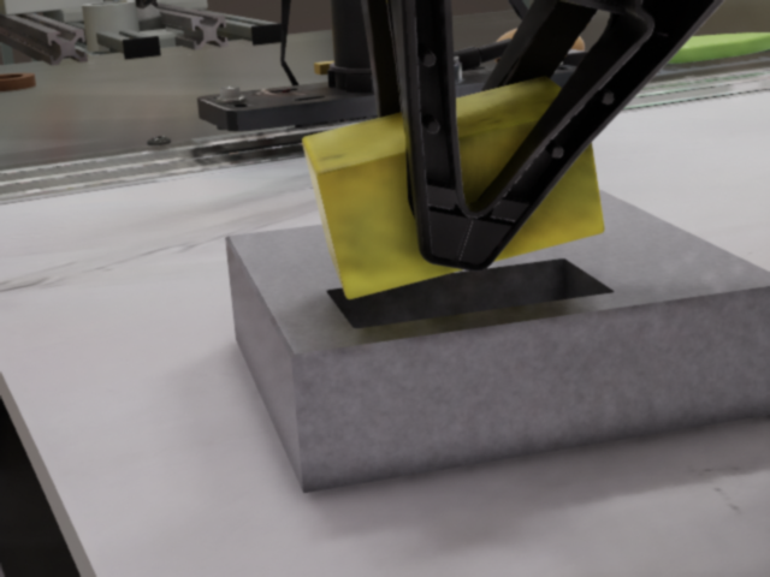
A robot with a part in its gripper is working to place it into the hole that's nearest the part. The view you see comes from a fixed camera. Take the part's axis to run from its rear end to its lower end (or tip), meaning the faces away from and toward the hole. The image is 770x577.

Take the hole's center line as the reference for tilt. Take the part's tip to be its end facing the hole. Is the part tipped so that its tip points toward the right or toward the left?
Its tip points toward the right.

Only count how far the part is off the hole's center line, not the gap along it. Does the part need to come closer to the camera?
Yes.

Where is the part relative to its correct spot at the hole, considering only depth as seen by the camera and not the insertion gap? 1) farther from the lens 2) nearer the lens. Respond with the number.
1

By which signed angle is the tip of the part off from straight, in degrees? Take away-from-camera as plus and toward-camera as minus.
+8°

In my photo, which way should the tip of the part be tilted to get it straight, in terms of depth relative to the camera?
Toward the camera

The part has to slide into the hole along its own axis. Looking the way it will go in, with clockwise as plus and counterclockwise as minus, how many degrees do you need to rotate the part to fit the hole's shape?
-5°

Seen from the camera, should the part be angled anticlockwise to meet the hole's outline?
Yes

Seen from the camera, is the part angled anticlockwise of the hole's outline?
No
